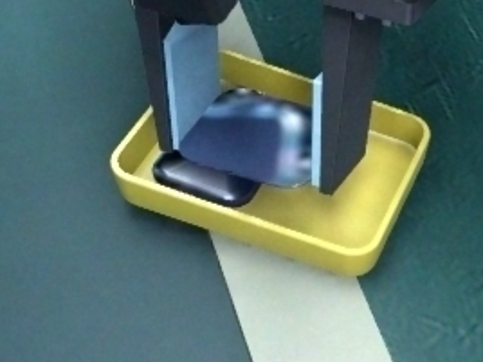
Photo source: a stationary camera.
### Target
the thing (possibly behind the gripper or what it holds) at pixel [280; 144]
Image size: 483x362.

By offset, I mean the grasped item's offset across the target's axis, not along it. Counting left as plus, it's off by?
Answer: 5.4 mm
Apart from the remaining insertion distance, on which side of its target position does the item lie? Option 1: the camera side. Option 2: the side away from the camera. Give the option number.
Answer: 1
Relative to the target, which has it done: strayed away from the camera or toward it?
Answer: toward
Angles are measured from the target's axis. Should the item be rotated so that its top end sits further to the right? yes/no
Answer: yes
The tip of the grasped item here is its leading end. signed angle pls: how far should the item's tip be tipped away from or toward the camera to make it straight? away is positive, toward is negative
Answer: +4°
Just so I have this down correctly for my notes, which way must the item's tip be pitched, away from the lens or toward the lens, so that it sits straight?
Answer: Away
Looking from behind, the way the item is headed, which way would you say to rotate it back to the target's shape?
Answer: Counterclockwise.
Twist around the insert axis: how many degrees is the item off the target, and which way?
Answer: 2°, clockwise
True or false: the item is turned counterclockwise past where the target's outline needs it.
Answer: False
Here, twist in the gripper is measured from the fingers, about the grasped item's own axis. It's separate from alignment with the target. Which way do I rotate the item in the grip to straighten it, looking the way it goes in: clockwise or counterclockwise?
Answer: counterclockwise
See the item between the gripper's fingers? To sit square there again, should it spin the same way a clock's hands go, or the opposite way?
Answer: It should spin the opposite way to a clock's hands, by 2°.
